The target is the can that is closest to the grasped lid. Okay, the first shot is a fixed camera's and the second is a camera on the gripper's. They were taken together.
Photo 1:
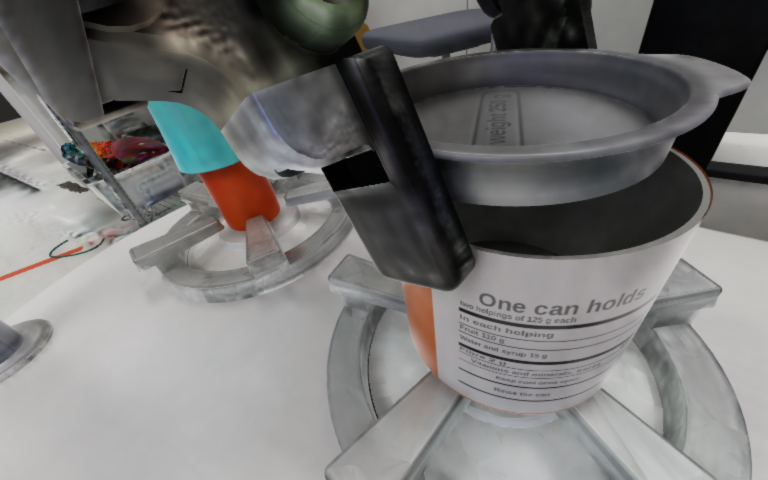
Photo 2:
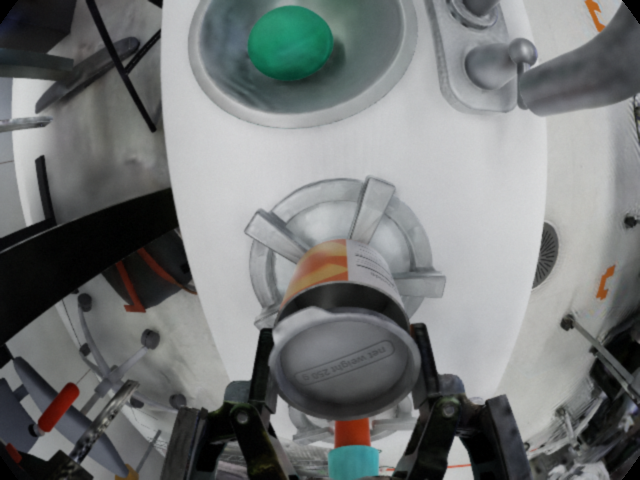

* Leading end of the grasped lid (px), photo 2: (344, 363)
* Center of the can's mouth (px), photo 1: (523, 167)
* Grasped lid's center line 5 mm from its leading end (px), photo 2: (344, 370)
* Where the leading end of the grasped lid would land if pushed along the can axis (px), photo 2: (344, 351)
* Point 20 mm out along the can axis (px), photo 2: (341, 372)
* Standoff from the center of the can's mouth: 8.4 mm
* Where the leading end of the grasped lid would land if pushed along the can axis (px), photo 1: (495, 164)
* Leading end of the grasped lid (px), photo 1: (498, 129)
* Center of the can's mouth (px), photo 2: (341, 341)
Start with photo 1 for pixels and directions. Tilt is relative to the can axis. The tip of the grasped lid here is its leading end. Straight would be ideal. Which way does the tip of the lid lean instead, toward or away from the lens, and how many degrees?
Away from the lens, 2°
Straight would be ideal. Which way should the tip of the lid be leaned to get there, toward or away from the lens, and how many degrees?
Toward the lens, 2°
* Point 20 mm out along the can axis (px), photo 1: (536, 72)
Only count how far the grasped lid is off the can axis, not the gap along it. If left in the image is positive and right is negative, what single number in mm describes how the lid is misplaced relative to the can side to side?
+6.2 mm
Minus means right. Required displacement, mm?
-6.2 mm
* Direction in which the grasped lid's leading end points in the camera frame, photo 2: [0.06, -0.27, 0.96]
